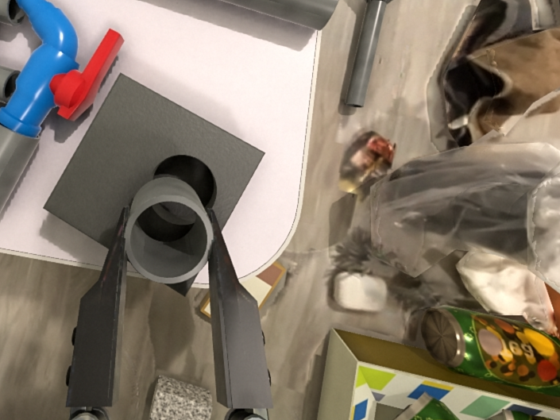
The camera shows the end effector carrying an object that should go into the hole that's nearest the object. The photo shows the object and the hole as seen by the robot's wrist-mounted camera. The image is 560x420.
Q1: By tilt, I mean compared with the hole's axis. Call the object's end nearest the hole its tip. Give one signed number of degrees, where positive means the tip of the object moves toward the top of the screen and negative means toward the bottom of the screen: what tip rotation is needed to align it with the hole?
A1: -5
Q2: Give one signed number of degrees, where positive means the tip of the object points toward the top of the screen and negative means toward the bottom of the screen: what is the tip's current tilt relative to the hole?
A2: 5
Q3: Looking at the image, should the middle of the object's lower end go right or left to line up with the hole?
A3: right
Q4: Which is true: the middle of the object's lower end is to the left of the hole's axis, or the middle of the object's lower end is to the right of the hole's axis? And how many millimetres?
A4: left, 7 mm
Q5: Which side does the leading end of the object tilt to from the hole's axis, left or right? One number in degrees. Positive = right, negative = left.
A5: -6
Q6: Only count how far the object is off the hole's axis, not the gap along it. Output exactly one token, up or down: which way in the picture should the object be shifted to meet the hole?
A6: up
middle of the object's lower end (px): x=166, y=212
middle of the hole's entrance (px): x=181, y=189
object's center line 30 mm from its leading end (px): x=168, y=236
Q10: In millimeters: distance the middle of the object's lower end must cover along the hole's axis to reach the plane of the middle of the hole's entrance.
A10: Hard to tell when looking along the axis: probably 0 to 13 mm. A side view would help.
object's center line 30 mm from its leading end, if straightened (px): x=160, y=228
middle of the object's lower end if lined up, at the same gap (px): x=181, y=191
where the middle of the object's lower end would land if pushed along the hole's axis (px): x=167, y=209
